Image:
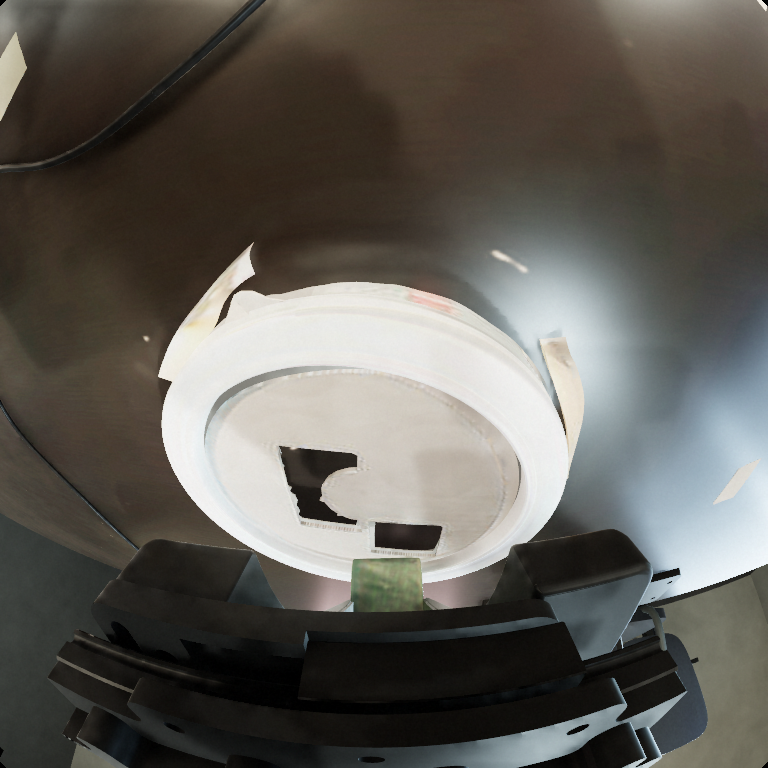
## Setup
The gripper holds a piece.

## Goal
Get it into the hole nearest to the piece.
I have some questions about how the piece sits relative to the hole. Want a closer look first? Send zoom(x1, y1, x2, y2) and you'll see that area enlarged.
zoom(290, 450, 480, 640)
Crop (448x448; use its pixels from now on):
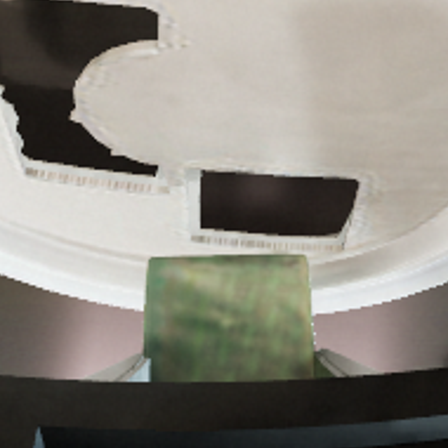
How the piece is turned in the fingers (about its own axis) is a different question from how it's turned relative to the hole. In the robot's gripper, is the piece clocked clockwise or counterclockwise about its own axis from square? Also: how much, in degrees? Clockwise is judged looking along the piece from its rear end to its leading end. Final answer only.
counterclockwise, 0.7°
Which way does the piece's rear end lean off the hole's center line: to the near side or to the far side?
far side
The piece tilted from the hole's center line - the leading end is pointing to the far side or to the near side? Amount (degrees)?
near side, 5.2°
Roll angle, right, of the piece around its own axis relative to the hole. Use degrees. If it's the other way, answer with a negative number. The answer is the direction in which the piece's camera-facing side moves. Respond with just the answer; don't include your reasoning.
-1.2
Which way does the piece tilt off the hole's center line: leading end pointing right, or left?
left
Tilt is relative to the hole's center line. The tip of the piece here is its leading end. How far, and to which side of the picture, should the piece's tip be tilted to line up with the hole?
5.9° to the right
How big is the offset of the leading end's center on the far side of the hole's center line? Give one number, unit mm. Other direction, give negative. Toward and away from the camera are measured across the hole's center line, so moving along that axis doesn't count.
-12
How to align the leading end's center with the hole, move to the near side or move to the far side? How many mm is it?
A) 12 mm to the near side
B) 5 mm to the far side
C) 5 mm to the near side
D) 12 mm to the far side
D
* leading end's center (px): (229, 278)
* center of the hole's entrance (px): (270, 214)
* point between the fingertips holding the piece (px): (226, 370)
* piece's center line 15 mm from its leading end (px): (230, 350)
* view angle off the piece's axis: 70.4°
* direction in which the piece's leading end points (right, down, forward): [-0.01, -0.67, 0.74]
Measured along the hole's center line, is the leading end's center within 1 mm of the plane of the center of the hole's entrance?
no
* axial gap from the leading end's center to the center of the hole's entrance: 22 mm
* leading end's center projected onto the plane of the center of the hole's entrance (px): (238, 185)
